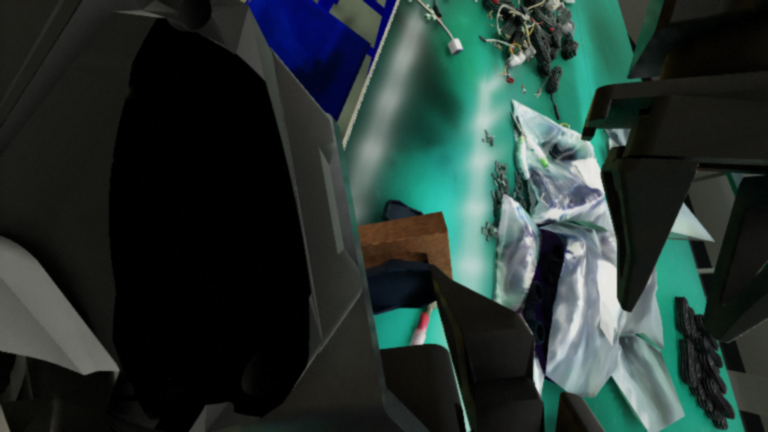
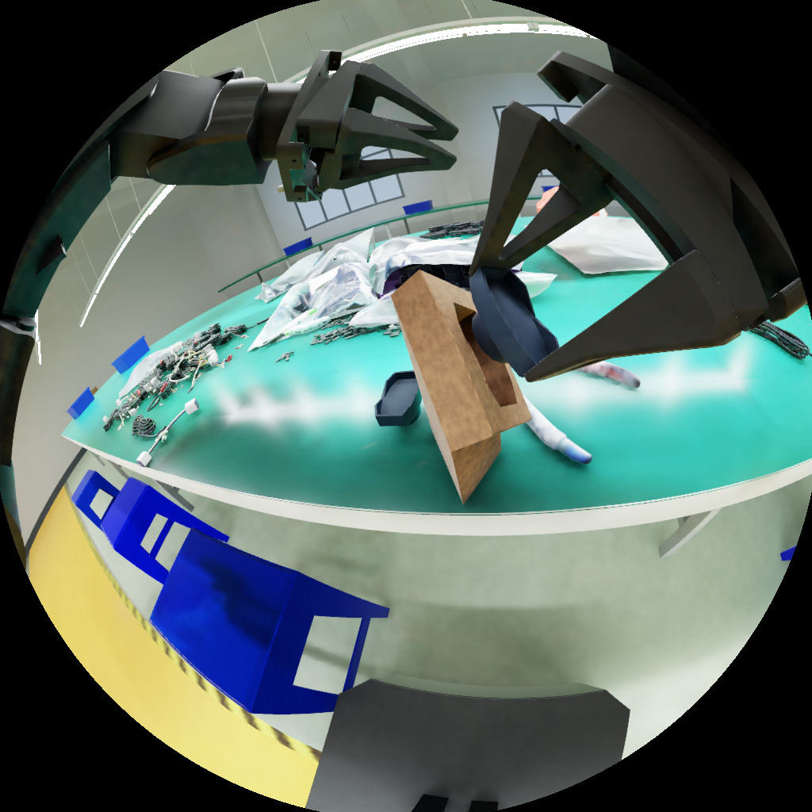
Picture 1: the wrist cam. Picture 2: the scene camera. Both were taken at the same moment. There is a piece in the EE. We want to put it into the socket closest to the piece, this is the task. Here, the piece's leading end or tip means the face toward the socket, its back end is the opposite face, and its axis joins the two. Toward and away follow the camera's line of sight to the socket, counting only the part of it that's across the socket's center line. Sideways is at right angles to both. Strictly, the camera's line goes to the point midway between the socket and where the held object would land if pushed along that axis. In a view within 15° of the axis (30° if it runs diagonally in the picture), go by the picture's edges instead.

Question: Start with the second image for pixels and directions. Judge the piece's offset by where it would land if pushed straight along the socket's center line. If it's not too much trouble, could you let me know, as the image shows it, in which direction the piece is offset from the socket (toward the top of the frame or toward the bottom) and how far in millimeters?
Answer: Toward the top of the frame, 5 mm
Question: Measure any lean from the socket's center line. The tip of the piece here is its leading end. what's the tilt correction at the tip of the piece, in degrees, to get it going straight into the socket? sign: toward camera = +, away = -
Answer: +22.1°
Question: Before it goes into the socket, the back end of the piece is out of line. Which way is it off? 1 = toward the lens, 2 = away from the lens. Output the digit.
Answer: 1
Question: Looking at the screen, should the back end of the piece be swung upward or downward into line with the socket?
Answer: downward
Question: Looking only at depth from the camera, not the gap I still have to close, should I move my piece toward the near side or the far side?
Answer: Toward the far side.
